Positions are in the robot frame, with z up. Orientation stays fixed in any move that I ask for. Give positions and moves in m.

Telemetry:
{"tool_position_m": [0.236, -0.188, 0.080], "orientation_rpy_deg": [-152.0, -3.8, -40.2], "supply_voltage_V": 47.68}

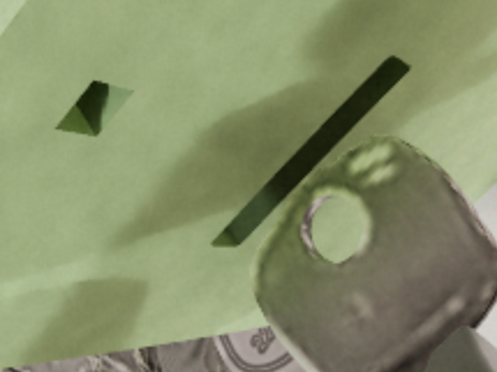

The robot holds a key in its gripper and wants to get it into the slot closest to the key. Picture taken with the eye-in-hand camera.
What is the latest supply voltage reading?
47.68 V
